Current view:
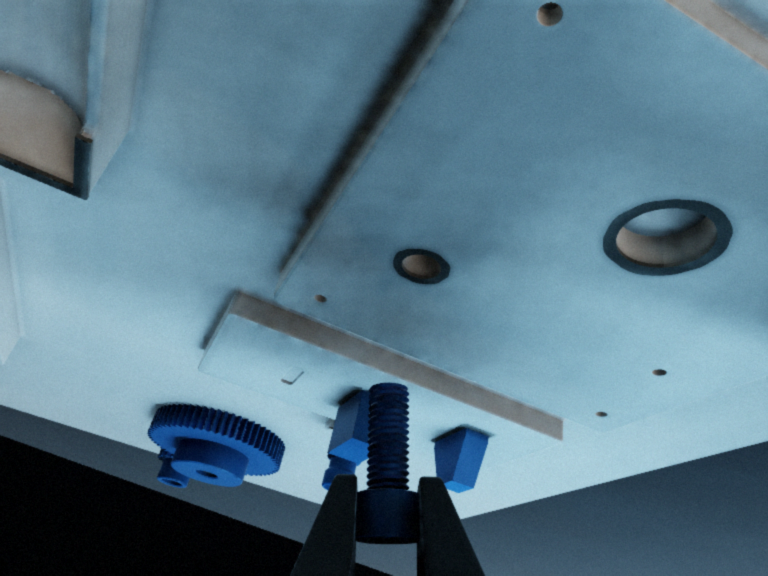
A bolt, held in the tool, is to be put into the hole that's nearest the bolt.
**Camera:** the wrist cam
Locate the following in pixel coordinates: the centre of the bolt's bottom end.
[389, 389]
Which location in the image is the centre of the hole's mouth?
[421, 267]
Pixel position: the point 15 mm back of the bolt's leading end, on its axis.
[388, 466]
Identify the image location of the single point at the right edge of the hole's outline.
[441, 270]
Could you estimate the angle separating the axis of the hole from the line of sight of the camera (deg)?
54
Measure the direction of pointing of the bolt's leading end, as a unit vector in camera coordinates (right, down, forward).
[0.02, -0.88, 0.47]
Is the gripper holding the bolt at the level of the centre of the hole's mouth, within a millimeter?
No
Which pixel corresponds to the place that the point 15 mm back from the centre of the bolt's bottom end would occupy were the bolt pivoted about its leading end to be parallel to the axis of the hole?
[374, 463]
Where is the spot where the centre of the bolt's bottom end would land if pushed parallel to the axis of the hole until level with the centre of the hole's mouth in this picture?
[412, 271]
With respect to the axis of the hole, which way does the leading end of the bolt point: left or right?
Left
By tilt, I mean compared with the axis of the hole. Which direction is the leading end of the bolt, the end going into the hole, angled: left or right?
left
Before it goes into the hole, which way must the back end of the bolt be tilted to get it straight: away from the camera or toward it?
The back end must be tilted 5° toward the camera.
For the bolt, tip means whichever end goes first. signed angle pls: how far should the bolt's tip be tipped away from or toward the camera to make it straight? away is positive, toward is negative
+5°
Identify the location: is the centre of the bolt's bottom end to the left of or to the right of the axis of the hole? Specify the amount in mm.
1.8 mm left
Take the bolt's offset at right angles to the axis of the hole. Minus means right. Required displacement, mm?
-1.8 mm
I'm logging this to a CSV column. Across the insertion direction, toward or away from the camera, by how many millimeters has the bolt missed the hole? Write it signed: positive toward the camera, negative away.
-2.2
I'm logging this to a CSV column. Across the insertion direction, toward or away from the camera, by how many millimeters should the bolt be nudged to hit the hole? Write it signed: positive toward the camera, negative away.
2.2
